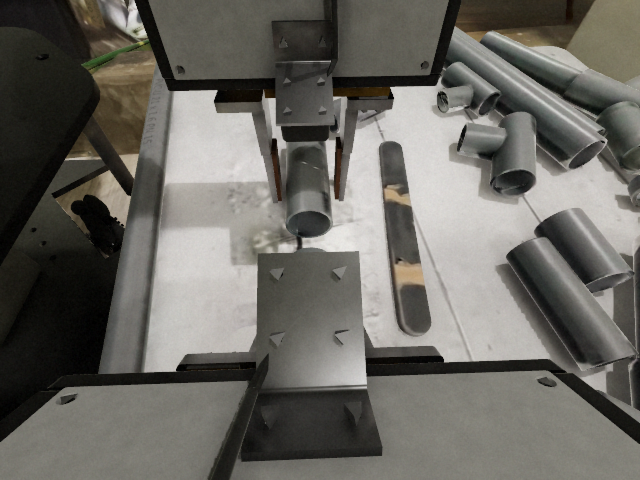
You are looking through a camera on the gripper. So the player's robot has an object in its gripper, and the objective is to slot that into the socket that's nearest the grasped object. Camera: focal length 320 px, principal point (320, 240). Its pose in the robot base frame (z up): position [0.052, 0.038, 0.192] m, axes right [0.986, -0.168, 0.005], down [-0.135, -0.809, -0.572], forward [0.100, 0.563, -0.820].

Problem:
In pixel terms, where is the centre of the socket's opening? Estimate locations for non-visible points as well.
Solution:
(309, 224)

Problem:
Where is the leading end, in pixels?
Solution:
(310, 259)

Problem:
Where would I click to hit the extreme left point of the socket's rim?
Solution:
(287, 224)

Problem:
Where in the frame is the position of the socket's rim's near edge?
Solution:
(308, 210)

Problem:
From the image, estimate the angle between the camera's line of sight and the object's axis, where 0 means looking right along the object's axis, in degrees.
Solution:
55°

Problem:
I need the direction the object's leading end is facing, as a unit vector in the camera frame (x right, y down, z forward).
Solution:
[-0.03, -0.78, 0.63]

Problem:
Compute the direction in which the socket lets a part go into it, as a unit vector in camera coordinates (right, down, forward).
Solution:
[-0.05, -0.83, 0.56]

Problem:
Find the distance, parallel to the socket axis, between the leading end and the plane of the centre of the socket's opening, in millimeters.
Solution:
28 mm

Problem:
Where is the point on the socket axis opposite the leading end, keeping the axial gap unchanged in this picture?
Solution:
(310, 258)

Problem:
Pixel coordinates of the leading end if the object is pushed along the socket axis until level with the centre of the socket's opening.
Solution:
(309, 225)

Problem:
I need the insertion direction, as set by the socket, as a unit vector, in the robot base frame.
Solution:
[0.12, 0.99, 0.02]

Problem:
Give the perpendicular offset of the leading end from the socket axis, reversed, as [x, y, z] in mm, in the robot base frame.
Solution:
[-0.2, 0.0, 1.7]

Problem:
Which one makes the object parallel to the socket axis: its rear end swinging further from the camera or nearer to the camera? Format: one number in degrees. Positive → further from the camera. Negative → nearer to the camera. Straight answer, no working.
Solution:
5

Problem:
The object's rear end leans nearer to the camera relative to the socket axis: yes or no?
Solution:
Yes
